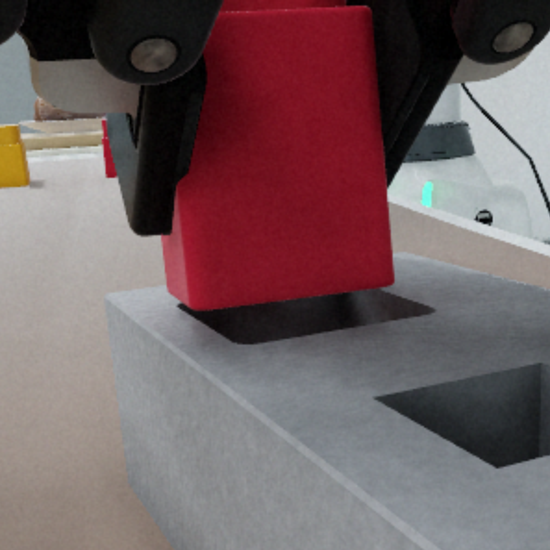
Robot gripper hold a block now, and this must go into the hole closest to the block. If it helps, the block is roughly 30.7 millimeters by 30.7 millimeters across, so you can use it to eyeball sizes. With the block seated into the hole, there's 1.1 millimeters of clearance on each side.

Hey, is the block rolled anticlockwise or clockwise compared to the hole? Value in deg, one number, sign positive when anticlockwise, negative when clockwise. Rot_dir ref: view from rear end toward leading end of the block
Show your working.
Across its leading end, its midline runs from [177, 301] to [366, 278]
Matched to the hole, that would run from [180, 303] to [360, 277]
So it's rolled about 8° clockwise
Answer: -8
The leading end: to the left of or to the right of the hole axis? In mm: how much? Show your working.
Leading end at [274, 289], hole at [300, 307]
Gap along the axis ≈ 3.4 mm
Pushed straight in, it lands at [276, 310]
Its miss has a component of 24.7 px to the left
Scale that way ≈ 6.28 px/mm
Offset = 24.7 / 6.28 = 3.9 mm
Answer: left, 3.9 mm
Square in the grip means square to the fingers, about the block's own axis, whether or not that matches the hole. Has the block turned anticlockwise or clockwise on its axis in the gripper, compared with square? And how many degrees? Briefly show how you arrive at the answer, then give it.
Across its leading end, its midline runs from [177, 301] to [366, 278]
Square in the fingers, that would run from [179, 302] to [363, 277]
So it's rolled about 4° clockwise
Answer: clockwise, 4 deg
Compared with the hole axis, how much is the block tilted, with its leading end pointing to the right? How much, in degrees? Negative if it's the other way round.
2
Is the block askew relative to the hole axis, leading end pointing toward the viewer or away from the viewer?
toward
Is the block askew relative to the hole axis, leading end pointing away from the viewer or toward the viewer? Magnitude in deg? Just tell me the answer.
toward, 5 deg
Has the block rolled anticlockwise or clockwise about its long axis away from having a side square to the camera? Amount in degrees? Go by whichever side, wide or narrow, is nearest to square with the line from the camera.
anticlockwise, 13 deg
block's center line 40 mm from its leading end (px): [246, 18]
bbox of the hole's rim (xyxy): [171, 277, 444, 346]
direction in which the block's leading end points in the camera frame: [0.09, 0.97, 0.23]
